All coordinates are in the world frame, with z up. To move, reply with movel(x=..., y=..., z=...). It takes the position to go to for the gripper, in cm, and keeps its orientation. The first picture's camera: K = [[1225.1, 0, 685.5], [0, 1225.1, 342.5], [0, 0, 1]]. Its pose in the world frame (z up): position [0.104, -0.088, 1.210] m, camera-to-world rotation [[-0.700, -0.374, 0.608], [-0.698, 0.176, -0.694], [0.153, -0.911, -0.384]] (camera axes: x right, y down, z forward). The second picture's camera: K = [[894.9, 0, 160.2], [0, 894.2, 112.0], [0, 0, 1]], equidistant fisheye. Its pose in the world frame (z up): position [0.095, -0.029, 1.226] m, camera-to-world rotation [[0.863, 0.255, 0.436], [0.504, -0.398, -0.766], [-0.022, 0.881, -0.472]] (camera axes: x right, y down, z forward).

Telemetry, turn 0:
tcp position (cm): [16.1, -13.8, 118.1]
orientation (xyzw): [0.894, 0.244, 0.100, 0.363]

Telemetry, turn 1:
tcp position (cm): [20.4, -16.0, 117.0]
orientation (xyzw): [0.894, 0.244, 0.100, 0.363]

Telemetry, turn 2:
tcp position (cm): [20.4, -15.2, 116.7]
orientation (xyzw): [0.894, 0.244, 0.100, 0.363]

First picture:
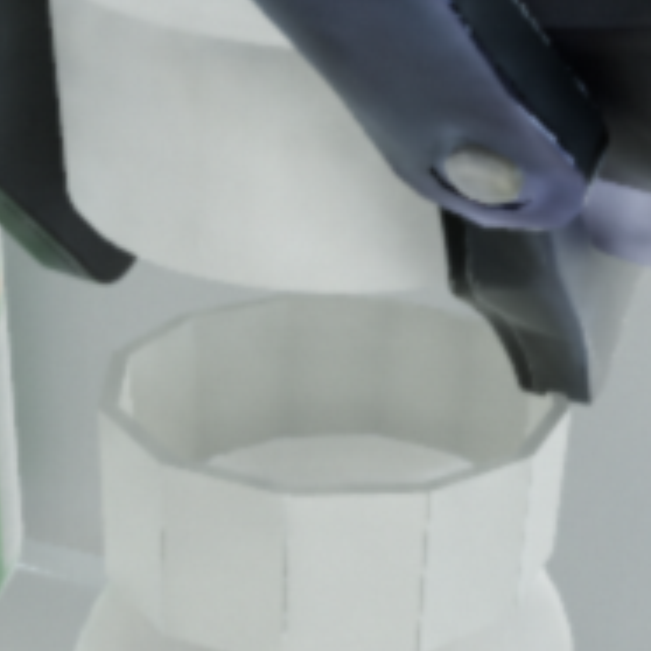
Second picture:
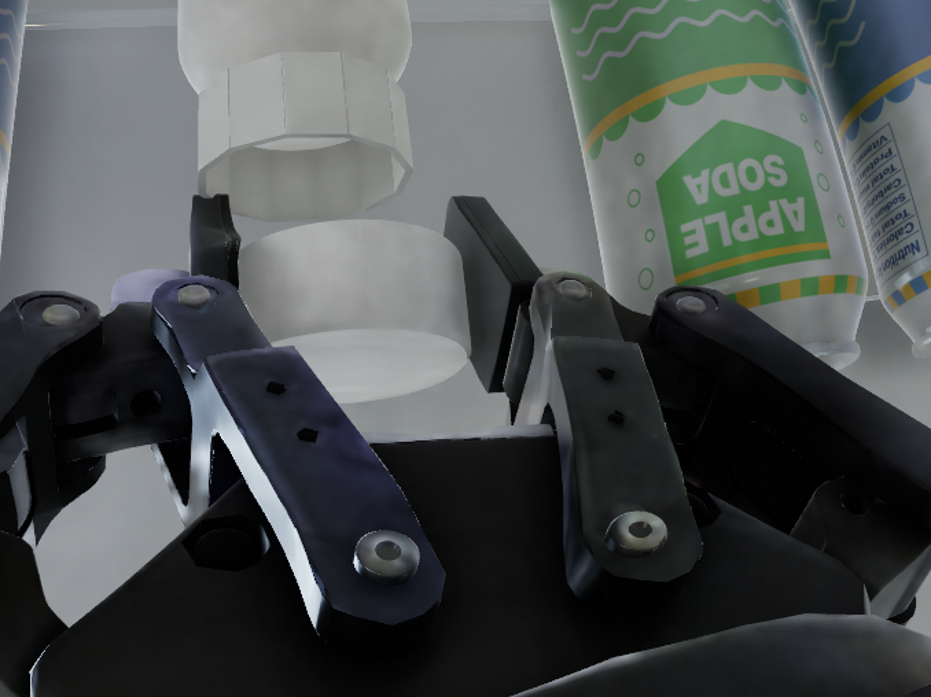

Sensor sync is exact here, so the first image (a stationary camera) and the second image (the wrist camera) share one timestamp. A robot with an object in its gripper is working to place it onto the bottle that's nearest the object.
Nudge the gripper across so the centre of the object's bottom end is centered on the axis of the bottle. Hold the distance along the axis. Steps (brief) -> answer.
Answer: Now at [20.4, -15.2, 116.7]
Move by [-1.3, 0.7, 0.0]
x: 20.4 - 1.3 = 19.1
y: -15.2 + 0.7 = -14.5
z: 116.7 + 0.0 = 116.7
Final answer: movel(x=19.1, y=-14.5, z=116.7)
